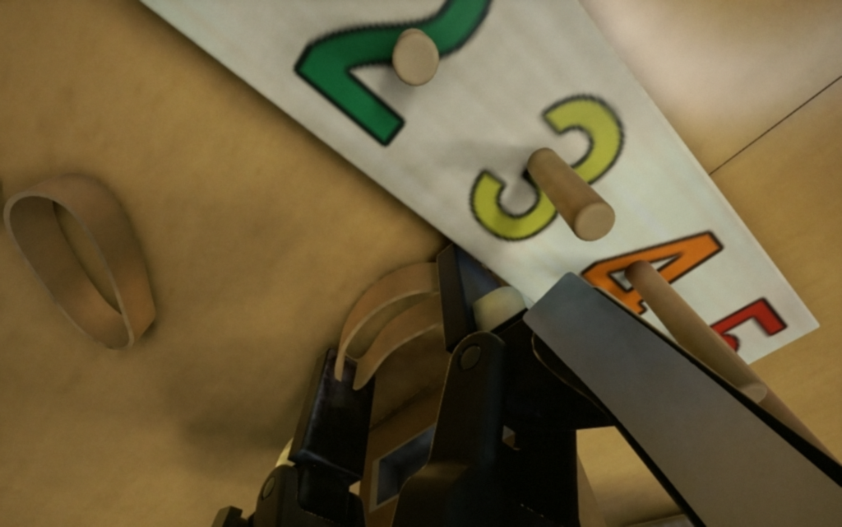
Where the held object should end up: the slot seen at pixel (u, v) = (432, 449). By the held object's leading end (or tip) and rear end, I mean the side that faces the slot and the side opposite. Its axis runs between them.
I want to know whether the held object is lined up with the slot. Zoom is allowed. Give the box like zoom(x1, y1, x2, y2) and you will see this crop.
zoom(260, 107, 680, 527)
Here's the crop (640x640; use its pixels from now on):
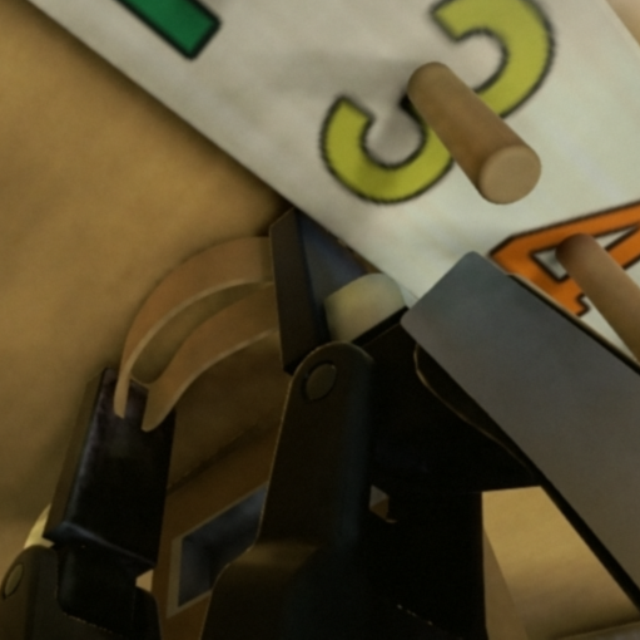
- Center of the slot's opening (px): (262, 522)
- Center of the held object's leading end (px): (228, 351)
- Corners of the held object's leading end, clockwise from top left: (152, 390), (317, 260), (327, 300), (146, 435)
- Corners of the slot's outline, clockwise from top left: (182, 538), (353, 431), (369, 501), (177, 607)
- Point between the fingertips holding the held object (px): (218, 318)
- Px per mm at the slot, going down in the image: 4.6
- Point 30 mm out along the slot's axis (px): (163, 469)
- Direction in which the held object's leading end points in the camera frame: [0.71, 0.57, 0.41]
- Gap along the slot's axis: 34 mm
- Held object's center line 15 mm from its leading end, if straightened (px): (174, 314)
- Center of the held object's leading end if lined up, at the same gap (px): (147, 460)
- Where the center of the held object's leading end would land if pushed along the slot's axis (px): (333, 423)
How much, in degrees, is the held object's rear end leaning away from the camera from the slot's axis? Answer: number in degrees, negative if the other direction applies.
0
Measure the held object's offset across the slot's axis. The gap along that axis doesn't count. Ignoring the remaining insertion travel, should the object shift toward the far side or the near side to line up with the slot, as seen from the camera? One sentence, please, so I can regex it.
It should shift toward the far side.
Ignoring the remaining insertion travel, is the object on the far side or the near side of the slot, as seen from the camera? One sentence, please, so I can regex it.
It is on the near side.
